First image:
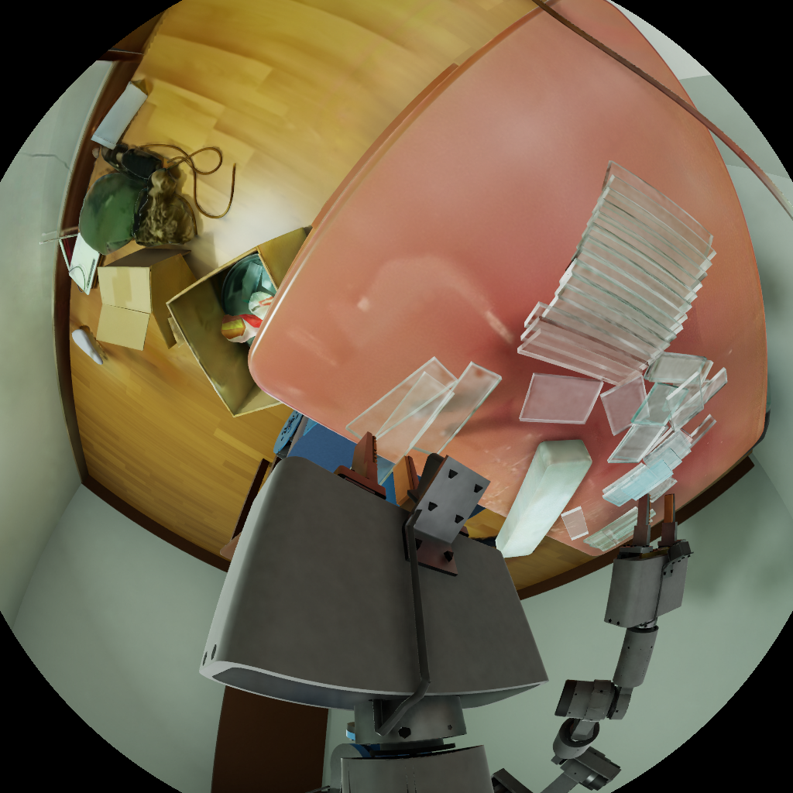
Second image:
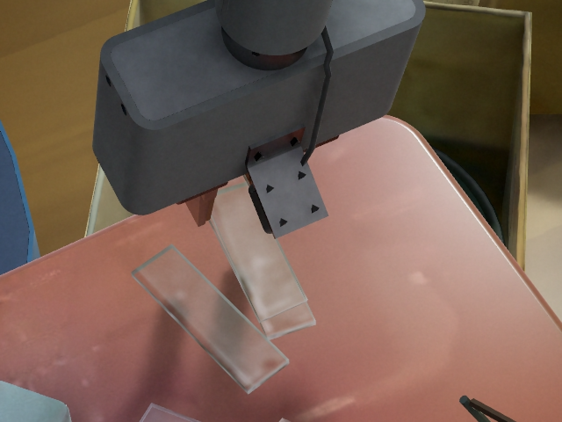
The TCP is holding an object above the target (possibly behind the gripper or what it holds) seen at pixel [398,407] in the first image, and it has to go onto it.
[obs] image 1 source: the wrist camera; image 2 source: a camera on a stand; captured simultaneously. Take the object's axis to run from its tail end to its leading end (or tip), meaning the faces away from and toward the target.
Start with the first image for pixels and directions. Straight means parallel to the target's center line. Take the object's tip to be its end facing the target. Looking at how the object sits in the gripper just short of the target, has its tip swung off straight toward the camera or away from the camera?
Its tip has swung 19° away from the camera.

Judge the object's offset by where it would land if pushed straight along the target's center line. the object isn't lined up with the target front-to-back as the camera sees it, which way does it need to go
forward, toward the camera

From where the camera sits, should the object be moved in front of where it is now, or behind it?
in front

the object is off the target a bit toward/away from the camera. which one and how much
away, 7.9 mm

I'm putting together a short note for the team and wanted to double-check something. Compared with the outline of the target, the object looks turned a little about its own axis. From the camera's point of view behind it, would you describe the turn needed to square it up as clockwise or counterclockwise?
Clockwise

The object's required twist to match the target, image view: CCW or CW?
CW

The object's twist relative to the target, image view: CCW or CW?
CCW

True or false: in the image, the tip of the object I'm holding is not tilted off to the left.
False
